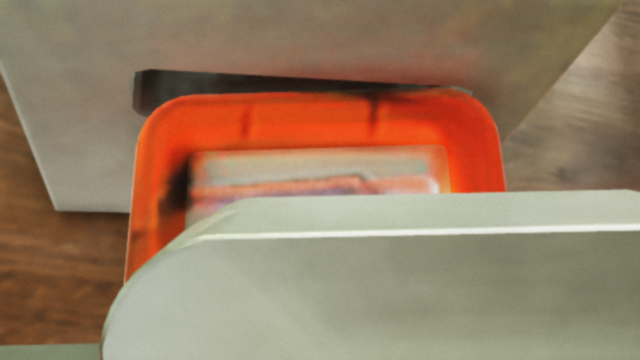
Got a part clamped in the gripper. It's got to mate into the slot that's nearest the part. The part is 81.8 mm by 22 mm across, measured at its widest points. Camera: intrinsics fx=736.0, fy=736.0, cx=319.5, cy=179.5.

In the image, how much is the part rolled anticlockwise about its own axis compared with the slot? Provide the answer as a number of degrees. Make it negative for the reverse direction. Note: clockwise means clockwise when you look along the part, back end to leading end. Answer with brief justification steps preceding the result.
Across its leading end, its midline runs from (175, 110) to (458, 101)
Matched to the slot, that would run from (172, 96) to (451, 115)
So it's rolled about 11° anticlockwise
Answer: 11

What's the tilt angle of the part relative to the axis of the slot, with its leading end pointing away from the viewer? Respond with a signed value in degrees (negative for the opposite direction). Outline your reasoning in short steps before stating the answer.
Leading end at (316, 106)
20 mm back along its center line: (318, 182)
If it were straight, that would be at (320, 181)
The difference has a component of 0.5 px away from the viewer
At about 1.82 px/mm, that's 0.5 / 1.82 = 0.3 mm
Its back end leans asin(0.3 / 20) = 1° that way, so its leading end points toward the viewer
Answer: -1

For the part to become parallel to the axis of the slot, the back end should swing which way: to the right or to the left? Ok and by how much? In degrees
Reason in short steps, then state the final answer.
Leading end at (316, 106)
20 mm back along its center line: (318, 182)
If it were straight, that would be at (320, 181)
The difference has a component of 1.7 px to the left
At about 4.38 px/mm, that's 1.7 / 4.38 = 0.4 mm
Its back end leans asin(0.4 / 20) = 1° that way, so its leading end points to the right
Answer: right, 1°

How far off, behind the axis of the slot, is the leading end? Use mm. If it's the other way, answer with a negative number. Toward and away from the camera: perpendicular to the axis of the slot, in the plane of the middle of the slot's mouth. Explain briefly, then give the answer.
Leading end at (316, 106), slot at (303, 103)
Gap along the axis ≈ 2.9 mm
Pushed straight in, it lands at (316, 95)
Its miss has a component of 7.1 px toward the viewer
Scale that way ≈ 2.13 px/mm
Offset = 7.1 / 2.13 = 3.3 mm
Answer: -3.3
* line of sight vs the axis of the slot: 59°
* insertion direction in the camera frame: [-0.04, -0.91, 0.42]
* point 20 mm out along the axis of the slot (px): (306, 177)
